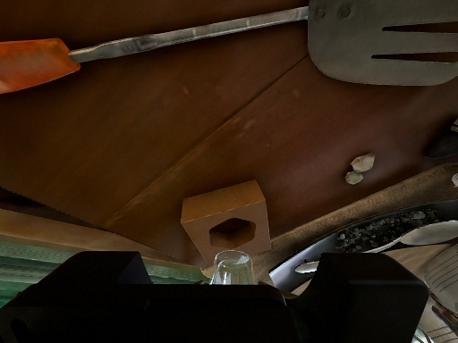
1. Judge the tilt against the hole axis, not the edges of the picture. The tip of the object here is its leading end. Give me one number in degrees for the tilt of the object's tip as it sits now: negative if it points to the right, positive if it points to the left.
-13°
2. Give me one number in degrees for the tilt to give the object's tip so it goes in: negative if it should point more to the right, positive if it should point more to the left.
+13°
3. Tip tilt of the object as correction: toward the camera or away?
As correction, the tip should be tilted 4° away from the camera.
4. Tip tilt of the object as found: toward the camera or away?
As found, the tip is tilted 4° toward the camera.
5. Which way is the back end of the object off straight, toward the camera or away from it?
Away from the camera, by 4°.
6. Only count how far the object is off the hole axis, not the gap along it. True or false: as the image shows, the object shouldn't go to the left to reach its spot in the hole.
True
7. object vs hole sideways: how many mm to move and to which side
3 mm, right
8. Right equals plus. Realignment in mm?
3 mm
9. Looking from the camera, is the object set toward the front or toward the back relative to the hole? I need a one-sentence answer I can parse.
It is set toward the back.
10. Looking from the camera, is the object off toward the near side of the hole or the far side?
Far side
